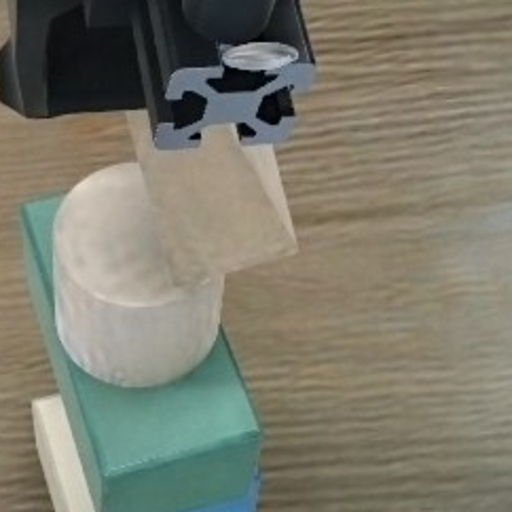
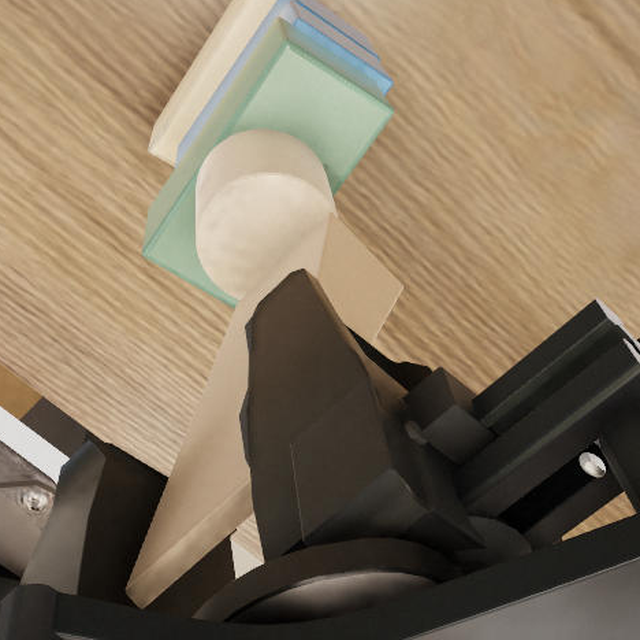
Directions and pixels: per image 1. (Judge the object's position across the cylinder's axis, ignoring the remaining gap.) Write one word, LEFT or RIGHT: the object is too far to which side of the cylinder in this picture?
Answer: RIGHT
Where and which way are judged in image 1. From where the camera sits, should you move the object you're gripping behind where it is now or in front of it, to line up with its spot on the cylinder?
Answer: In front
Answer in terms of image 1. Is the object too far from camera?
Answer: Yes
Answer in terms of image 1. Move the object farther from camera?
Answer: No
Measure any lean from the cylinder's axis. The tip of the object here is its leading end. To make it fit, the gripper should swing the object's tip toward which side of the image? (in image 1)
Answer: Left
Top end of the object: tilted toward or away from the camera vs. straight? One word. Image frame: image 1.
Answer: toward
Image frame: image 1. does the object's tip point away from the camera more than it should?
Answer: yes
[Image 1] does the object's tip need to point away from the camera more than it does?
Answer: no
